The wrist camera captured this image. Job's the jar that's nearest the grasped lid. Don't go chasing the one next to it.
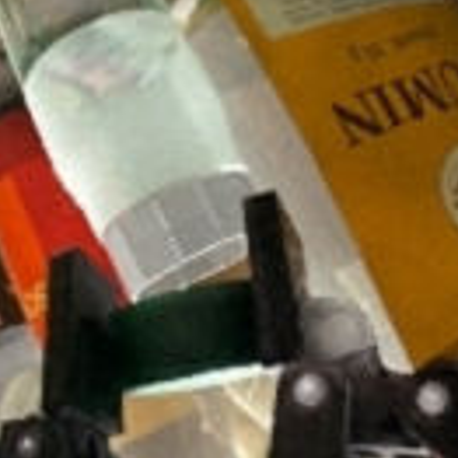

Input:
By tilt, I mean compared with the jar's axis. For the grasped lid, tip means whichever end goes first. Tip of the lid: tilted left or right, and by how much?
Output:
Right by 14°

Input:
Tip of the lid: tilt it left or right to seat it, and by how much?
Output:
Left by 14°

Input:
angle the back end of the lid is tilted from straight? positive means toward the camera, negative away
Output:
+6°

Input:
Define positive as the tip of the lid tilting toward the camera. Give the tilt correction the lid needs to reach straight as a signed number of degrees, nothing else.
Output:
6

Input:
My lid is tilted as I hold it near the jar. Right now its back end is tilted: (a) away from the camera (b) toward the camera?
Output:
b

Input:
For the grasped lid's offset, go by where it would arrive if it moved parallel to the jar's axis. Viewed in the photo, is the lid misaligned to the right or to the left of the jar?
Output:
Left
